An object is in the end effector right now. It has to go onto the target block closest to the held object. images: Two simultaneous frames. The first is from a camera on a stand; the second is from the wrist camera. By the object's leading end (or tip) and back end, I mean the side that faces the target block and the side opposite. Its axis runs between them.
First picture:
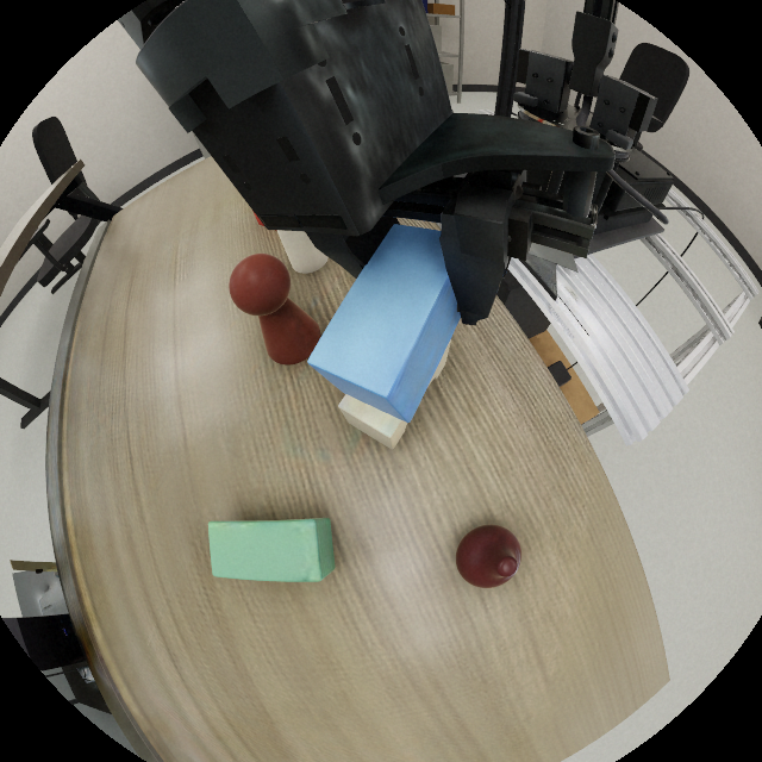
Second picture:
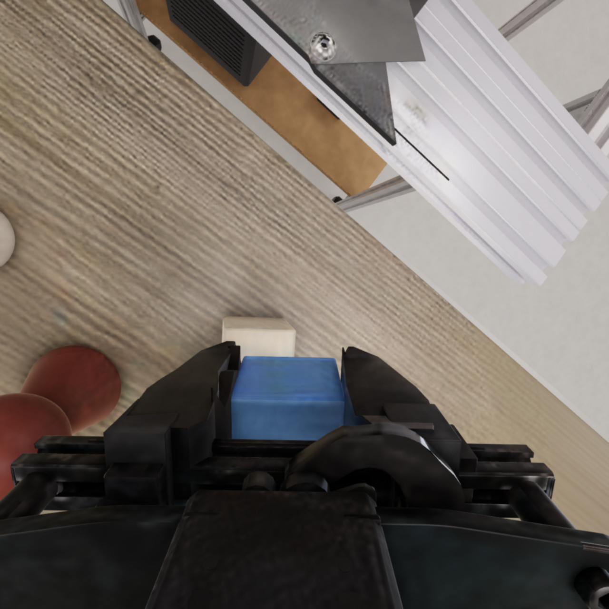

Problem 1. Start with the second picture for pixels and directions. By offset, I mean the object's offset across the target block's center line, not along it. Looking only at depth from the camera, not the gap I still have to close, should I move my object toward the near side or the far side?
Toward the near side.
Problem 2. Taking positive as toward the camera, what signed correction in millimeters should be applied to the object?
+2 mm
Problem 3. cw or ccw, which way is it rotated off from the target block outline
ccw
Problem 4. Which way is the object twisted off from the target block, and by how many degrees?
Counterclockwise, 3°
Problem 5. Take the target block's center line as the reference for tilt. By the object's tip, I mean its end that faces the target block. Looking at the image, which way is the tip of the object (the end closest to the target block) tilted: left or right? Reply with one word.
right
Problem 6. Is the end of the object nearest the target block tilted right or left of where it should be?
right
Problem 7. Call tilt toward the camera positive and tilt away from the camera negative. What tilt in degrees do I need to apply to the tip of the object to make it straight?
-4°
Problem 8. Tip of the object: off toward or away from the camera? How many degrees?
Toward, 4°
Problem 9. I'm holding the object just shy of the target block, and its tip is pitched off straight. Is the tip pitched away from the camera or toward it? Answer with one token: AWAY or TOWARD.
TOWARD
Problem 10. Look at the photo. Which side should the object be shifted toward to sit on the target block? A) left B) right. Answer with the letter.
A
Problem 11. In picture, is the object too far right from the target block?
Yes
